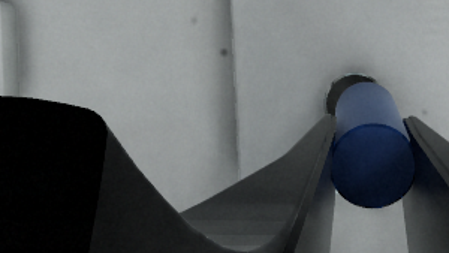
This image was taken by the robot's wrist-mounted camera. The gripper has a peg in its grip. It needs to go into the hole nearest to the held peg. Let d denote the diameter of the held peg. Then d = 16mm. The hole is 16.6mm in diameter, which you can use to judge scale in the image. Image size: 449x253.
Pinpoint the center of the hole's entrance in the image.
[355, 103]

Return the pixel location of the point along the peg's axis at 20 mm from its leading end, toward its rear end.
[368, 129]

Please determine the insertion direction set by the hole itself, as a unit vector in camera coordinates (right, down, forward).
[-0.04, 0.02, 1.00]

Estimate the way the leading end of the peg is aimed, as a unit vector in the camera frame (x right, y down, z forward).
[-0.04, -0.15, 0.99]

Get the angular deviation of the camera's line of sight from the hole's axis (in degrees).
1

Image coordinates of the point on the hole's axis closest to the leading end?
[355, 104]

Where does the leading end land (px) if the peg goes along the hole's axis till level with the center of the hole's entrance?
[365, 111]

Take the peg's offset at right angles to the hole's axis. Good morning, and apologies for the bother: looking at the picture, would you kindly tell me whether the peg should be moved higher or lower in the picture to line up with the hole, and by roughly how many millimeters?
Higher, by 1.9 mm

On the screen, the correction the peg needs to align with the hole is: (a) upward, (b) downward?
(a) upward

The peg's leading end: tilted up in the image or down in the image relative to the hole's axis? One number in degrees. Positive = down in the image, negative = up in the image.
-10

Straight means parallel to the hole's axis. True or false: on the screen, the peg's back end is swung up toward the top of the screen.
False

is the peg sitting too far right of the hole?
yes
